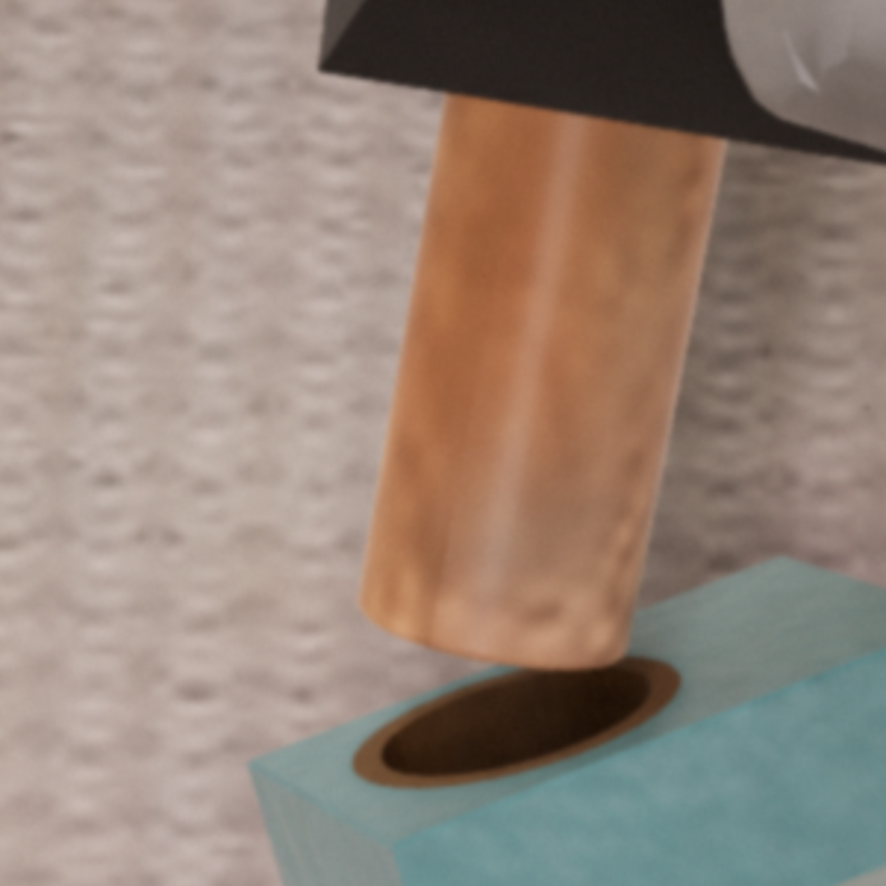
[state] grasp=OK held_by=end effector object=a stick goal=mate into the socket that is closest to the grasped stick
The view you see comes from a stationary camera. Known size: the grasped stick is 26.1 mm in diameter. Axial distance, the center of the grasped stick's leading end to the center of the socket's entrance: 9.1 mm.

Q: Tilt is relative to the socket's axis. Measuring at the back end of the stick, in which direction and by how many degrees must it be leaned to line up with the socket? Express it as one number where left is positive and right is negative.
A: +25°
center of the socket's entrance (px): (515, 720)
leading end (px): (491, 631)
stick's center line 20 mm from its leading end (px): (528, 426)
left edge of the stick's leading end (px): (355, 610)
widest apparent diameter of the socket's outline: 279 px
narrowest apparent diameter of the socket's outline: 82 px
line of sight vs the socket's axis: 73°
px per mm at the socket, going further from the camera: 3.1
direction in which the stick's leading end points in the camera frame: [-0.17, 0.94, 0.30]
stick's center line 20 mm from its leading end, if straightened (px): (435, 432)
